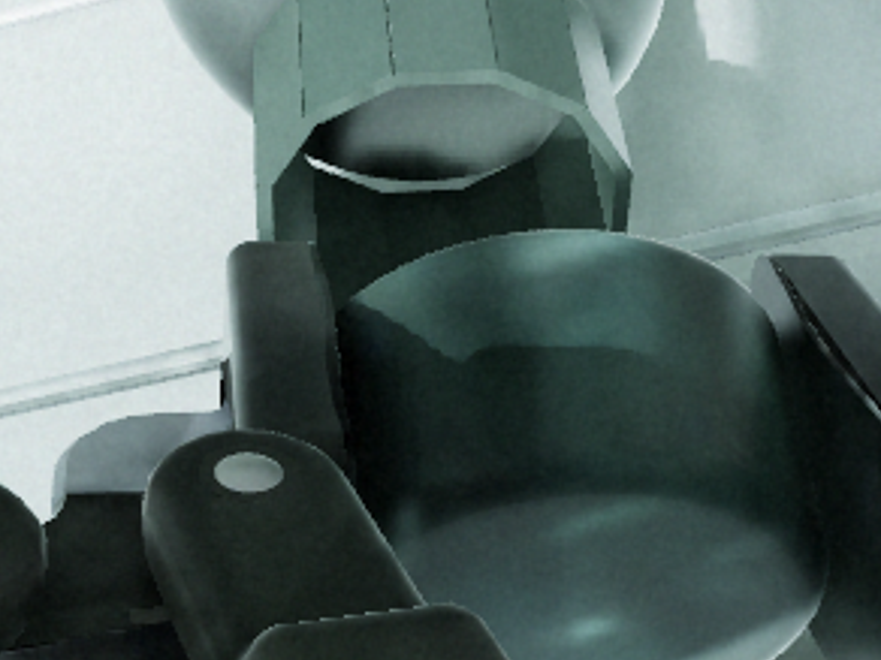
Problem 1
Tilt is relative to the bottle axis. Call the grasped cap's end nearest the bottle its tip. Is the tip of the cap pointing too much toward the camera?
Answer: Yes
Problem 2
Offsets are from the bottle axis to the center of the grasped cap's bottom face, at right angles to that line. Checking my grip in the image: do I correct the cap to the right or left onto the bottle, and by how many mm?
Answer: Left, 5.9 mm
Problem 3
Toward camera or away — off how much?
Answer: 2.9 mm away from the camera.
